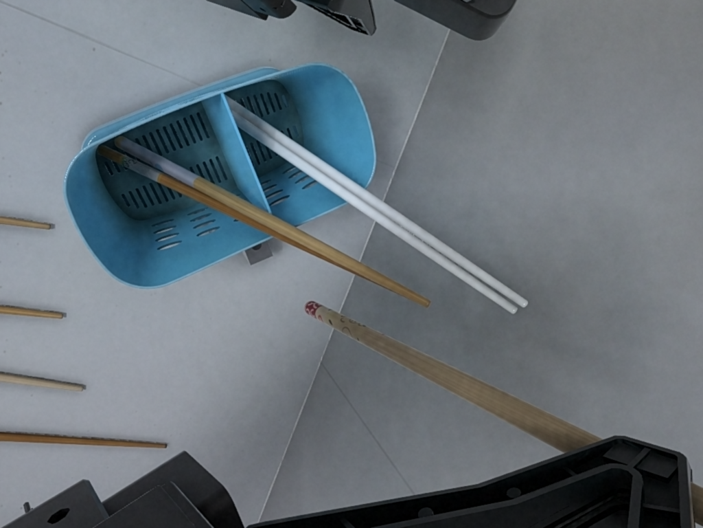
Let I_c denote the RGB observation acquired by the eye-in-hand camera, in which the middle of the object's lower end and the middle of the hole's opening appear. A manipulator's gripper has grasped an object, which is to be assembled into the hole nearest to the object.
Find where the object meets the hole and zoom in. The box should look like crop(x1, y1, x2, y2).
crop(200, 180, 380, 360)
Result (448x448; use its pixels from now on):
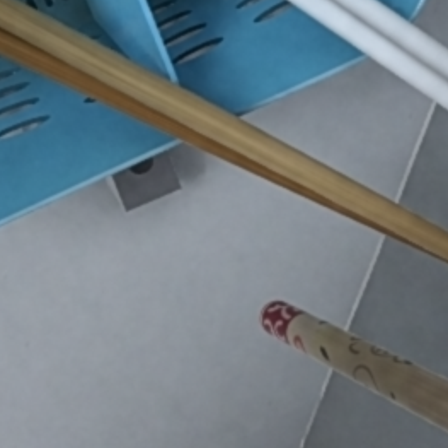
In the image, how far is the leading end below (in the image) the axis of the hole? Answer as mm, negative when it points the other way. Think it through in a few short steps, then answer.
Leading end at (274, 316), hole at (140, 161)
Gap along the axis ≈ 156.2 mm
Pushed straight in, it lands at (117, 120)
Its miss has a component of 43.5 px up in the image
Scale that way ≈ 3.06 px/mm
Offset = 43.5 / 3.06 = 14.2 mm
Answer: -14.2
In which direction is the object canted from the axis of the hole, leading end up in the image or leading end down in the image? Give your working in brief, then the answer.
Leading end at (274, 316)
50 mm back along its center line: (383, 372)
If it were straight, that would be at (365, 430)
The difference has a component of 51.0 px up in the image
At about 5.18 px/mm, that's 51.0 / 5.18 = 9.8 mm
Its rear end leans asin(9.8 / 50) = 11° that way, so its leading end points down in the image
Answer: down
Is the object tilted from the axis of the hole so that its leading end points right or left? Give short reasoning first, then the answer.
Leading end at (274, 316)
50 mm back along its center line: (383, 372)
If it were straight, that would be at (365, 430)
The difference has a component of 21.2 px right
At about 5.49 px/mm, that's 21.2 / 5.49 = 3.9 mm
Its rear end leans asin(3.9 / 50) = 4° that way, so its leading end points left
Answer: left
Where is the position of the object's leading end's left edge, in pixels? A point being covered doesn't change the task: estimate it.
(257, 319)
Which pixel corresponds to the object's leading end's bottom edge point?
(276, 333)
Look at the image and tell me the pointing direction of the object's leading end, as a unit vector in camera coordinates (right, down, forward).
[-0.45, -0.12, 0.89]
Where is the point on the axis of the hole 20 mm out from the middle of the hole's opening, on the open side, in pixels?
(154, 180)
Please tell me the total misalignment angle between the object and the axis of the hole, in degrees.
12°
